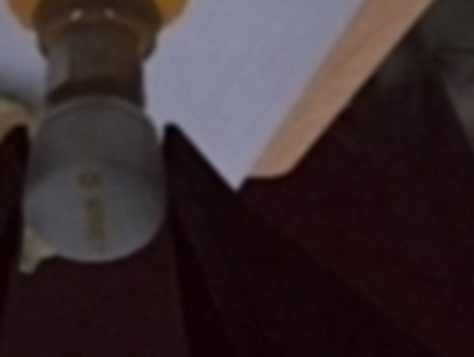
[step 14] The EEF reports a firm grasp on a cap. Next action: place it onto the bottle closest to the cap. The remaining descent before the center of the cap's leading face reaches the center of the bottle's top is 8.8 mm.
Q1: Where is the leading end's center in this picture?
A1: [96, 146]

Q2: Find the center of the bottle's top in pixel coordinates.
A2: [96, 102]

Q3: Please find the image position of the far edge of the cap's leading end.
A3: [95, 194]

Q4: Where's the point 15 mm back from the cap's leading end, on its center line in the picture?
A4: [95, 197]

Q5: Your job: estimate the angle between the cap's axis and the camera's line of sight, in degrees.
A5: 43°

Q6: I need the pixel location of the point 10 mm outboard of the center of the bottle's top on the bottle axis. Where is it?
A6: [96, 141]

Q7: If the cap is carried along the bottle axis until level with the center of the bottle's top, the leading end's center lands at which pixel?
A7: [96, 113]

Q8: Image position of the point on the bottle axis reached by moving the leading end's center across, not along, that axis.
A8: [96, 136]

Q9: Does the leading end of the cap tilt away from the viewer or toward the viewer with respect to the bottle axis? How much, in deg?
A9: Away, 23°

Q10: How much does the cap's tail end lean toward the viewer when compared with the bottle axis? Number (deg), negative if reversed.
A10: 23

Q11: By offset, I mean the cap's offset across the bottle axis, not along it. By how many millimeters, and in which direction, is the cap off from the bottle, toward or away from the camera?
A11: 5.7 mm away from the camera
